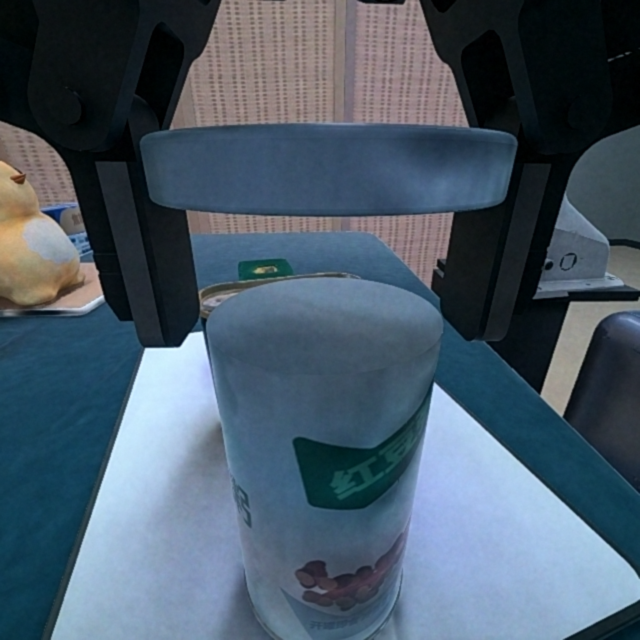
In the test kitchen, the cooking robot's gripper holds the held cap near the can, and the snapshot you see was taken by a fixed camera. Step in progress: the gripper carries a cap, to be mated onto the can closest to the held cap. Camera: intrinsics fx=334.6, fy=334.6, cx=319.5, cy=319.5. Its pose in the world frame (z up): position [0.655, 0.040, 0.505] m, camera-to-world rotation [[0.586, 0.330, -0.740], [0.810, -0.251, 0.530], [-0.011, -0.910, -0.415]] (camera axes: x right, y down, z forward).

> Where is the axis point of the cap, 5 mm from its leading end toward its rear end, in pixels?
(326, 168)
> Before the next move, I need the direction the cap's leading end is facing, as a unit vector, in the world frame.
[-0.01, -0.01, -1.00]
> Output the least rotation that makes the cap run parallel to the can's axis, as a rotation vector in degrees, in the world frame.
[0, -1, 0]
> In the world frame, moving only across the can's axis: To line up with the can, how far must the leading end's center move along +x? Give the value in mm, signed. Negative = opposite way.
-11.8
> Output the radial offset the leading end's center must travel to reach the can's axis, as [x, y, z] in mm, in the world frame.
[-11.8, 7.9, 0.0]
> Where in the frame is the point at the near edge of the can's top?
(323, 375)
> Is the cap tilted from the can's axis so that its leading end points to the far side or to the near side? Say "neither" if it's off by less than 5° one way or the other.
neither
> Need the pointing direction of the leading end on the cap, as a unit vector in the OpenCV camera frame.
[0.00, 0.91, 0.42]
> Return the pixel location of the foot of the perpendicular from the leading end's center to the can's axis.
(323, 190)
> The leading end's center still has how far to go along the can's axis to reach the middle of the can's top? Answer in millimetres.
32.2 mm
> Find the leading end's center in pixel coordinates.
(326, 195)
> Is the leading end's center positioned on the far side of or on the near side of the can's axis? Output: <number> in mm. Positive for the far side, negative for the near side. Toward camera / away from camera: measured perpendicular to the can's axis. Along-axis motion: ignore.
-14.2
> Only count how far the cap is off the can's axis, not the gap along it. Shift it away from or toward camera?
Away
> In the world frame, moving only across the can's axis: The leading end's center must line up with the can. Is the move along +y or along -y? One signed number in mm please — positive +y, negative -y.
+7.9
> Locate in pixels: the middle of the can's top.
(324, 311)
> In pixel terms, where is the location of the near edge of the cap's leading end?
(327, 218)
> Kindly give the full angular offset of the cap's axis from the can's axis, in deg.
1
